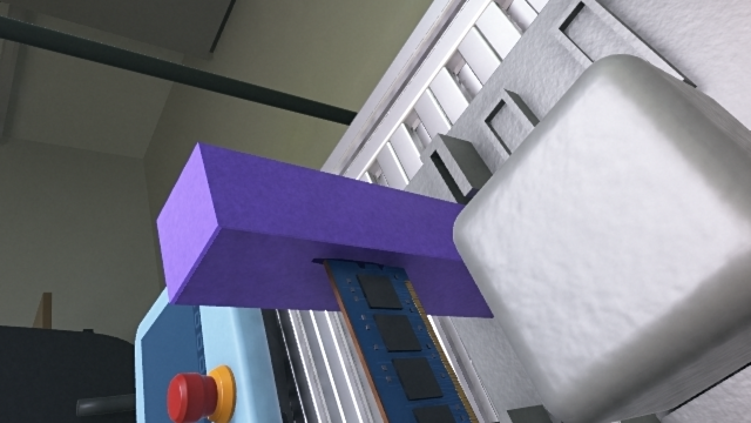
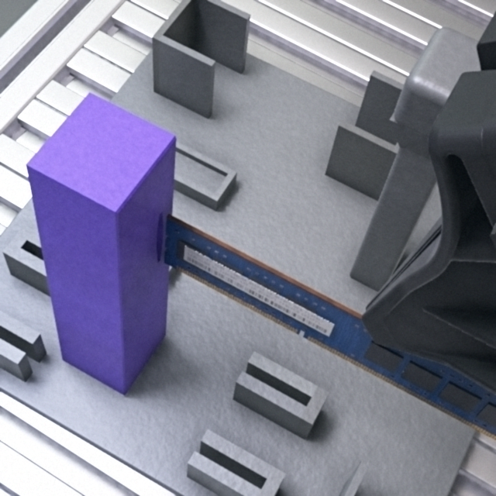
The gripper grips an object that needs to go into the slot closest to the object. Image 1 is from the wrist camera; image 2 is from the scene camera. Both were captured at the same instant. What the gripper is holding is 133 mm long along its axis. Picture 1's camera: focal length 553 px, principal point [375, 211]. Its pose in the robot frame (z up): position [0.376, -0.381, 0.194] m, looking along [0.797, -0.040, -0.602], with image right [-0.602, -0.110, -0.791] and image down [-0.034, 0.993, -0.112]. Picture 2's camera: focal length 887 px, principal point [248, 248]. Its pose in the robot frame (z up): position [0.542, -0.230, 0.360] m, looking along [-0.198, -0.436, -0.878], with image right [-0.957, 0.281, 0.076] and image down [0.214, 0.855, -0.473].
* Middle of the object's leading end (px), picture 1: [365, 265]
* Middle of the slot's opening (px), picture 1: [355, 265]
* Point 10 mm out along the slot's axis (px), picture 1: [366, 292]
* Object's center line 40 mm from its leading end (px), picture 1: [419, 388]
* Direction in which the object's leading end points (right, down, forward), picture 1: [-0.35, -0.73, 0.59]
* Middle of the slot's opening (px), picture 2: [159, 238]
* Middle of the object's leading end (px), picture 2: [166, 239]
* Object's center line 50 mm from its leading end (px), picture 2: [296, 308]
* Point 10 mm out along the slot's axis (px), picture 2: [185, 252]
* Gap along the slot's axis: 1.4 mm
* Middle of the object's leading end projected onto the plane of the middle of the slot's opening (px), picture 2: [162, 237]
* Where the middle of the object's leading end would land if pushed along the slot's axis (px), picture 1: [364, 261]
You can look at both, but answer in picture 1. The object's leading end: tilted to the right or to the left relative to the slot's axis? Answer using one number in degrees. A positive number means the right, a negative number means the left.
-1
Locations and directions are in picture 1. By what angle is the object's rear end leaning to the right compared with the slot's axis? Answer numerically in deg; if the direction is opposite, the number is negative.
+1
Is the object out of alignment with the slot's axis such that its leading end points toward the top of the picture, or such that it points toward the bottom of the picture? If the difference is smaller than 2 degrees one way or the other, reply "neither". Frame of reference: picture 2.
neither
